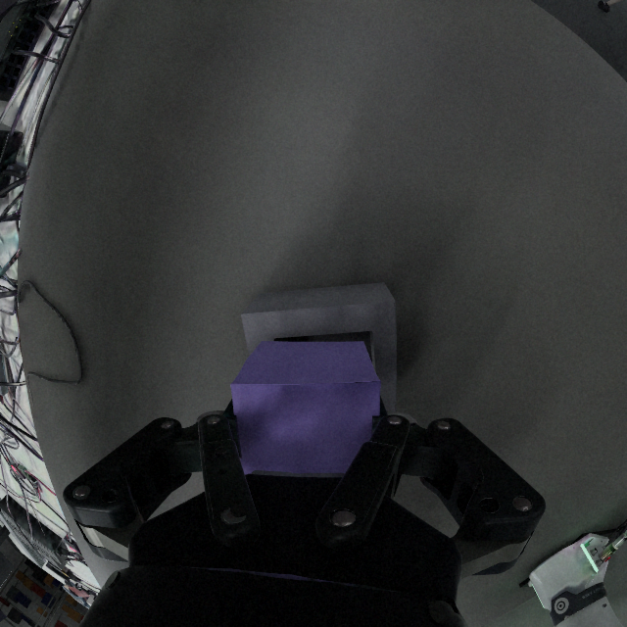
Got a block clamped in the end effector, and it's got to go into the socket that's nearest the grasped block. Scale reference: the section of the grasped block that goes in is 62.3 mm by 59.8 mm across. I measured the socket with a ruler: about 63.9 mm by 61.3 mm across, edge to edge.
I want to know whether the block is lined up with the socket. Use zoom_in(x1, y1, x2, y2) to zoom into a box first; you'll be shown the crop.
zoom_in(210, 270, 450, 510)
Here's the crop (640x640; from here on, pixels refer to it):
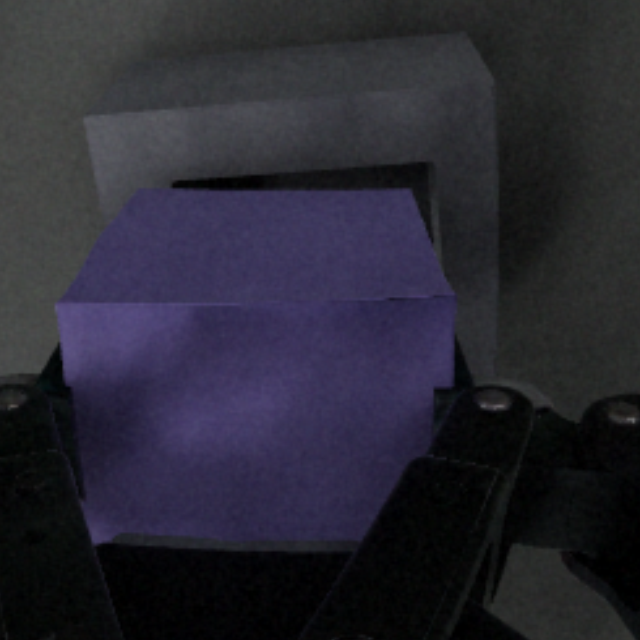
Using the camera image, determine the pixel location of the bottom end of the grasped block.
(276, 313)
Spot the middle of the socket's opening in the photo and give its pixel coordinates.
(314, 284)
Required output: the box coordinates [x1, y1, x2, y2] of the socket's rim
[169, 160, 448, 389]
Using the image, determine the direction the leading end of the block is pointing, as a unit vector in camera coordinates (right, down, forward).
[0.05, -0.17, 0.98]
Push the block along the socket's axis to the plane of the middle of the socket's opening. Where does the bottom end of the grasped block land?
(282, 274)
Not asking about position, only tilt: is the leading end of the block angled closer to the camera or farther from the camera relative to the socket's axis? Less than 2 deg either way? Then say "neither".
farther
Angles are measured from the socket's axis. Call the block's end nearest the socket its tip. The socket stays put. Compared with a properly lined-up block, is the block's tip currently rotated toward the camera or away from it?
The tip is rotated 9° away from the camera.
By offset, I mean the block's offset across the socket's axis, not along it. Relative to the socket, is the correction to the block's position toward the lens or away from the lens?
Away from the lens
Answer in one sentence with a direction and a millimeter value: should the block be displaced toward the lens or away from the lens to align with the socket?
It should be displaced 1.8 mm away from the lens.
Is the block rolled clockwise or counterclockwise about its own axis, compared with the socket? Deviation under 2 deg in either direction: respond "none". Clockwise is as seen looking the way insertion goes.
clockwise
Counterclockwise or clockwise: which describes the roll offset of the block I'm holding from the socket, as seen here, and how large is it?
Clockwise, 5°.
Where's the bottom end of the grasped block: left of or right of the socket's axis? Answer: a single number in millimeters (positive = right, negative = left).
-8.0
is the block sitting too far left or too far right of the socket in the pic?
too far left
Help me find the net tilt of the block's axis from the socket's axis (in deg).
9 deg
